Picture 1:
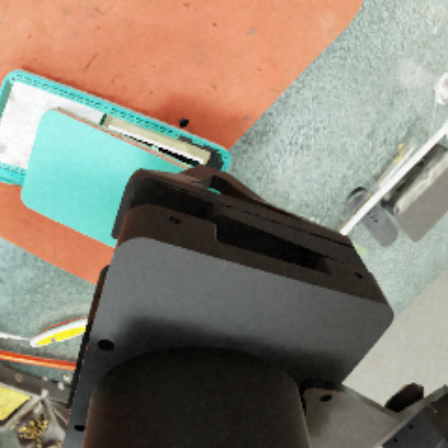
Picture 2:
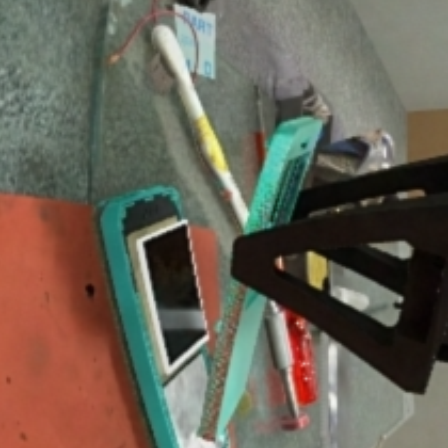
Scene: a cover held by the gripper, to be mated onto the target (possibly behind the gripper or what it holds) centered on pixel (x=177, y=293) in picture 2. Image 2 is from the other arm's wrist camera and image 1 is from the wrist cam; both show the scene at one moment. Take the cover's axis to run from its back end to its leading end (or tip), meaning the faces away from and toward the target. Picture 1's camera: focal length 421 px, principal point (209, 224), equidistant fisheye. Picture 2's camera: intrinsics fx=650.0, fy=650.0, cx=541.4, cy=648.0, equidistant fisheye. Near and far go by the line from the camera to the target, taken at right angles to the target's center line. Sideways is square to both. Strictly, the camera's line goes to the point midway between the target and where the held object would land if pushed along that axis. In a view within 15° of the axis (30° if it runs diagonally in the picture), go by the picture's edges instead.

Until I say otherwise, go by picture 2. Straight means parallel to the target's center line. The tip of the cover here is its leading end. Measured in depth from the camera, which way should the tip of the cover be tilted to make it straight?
Away from the camera
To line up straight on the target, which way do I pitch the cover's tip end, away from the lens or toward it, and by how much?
Away from the lens, 11°
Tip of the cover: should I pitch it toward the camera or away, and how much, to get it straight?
Away, 11°
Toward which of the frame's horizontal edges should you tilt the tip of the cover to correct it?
Toward the bottom edge
